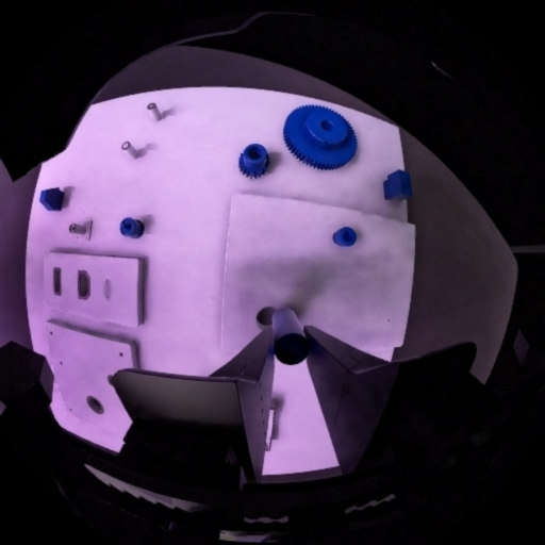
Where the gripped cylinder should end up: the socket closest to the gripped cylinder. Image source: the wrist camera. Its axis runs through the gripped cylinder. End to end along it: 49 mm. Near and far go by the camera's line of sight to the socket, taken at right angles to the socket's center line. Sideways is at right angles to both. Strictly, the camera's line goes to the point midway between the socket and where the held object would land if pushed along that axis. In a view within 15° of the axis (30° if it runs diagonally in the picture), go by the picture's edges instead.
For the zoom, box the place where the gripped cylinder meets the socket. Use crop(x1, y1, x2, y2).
crop(240, 260, 350, 370)
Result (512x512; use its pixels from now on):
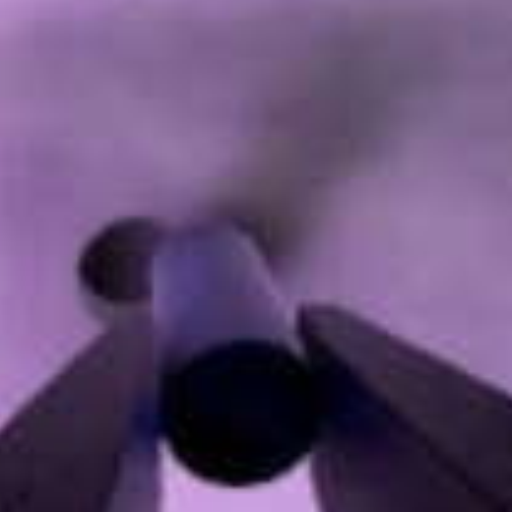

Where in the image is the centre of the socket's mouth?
x=136, y=275

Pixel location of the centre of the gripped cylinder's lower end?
x=207, y=274

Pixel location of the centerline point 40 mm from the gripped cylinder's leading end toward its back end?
x=233, y=379

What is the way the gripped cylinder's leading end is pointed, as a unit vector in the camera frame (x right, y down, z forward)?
[-0.01, -0.06, 1.00]

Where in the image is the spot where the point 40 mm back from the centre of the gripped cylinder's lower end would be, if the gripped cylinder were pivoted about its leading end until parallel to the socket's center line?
x=276, y=371

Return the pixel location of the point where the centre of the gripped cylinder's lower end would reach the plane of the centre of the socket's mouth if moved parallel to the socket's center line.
x=204, y=270

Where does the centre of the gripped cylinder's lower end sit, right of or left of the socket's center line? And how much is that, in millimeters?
right, 8.7 mm

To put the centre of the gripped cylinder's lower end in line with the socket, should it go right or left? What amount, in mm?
left, 8.7 mm

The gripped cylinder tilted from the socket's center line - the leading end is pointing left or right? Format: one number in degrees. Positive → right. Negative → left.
6

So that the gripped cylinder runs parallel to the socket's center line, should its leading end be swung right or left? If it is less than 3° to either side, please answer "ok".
left
